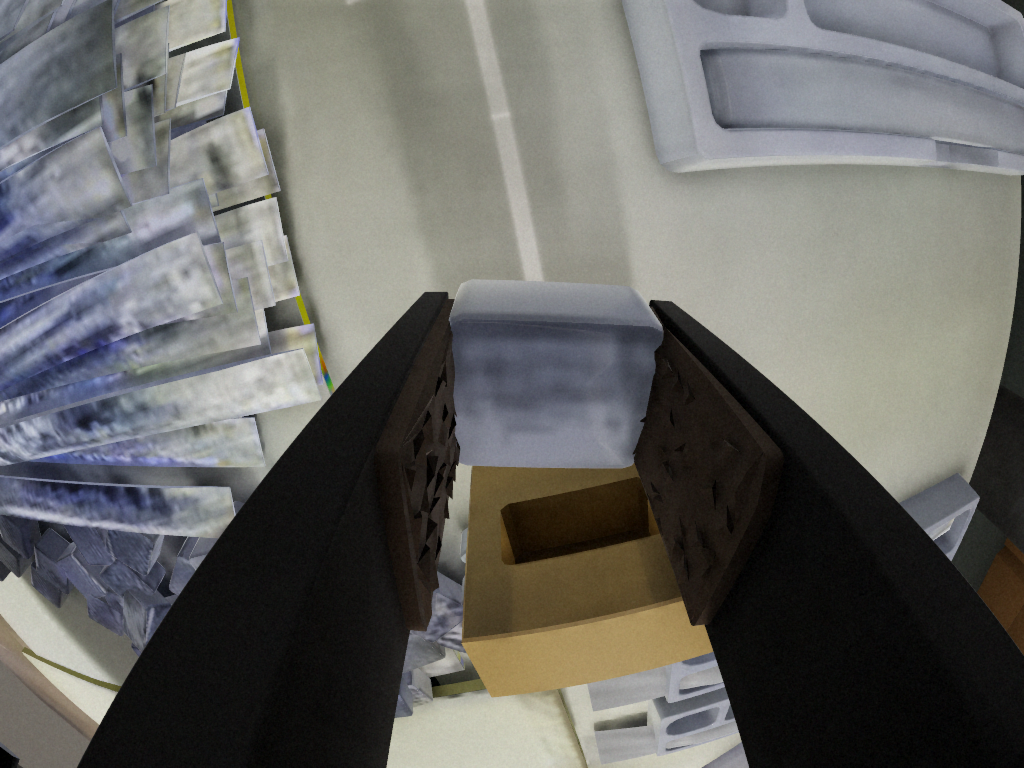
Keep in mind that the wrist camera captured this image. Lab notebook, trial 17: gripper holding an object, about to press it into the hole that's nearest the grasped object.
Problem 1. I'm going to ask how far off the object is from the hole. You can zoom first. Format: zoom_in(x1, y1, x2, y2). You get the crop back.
zoom_in(400, 240, 820, 660)
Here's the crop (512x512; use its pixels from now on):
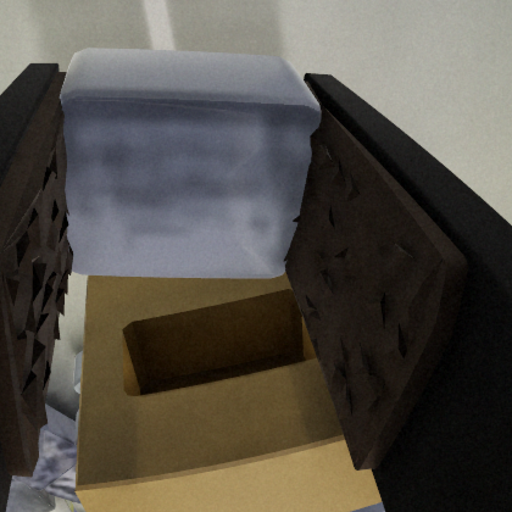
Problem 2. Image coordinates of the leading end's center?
(174, 243)
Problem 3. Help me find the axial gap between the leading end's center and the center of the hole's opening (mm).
22.0 mm
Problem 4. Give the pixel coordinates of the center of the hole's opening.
(219, 339)
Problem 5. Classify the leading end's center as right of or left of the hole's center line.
left
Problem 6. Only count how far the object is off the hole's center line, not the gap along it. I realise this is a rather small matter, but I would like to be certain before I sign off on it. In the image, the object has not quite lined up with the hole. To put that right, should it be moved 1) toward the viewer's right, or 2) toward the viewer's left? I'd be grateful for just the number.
1
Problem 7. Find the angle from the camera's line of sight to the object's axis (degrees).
52 deg
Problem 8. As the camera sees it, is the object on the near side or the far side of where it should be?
the near side
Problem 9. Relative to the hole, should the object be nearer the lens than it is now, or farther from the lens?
Farther
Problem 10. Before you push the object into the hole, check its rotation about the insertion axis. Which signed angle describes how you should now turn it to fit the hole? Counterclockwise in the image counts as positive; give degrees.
+3°
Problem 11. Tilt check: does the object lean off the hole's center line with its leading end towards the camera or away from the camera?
away
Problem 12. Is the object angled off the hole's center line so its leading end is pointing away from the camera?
yes
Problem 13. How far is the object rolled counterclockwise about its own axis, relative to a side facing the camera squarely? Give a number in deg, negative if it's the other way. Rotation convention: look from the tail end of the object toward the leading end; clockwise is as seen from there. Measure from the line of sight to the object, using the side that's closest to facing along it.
6
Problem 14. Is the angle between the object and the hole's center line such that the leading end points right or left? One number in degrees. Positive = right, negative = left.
-13
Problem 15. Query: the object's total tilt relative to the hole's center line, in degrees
16 deg
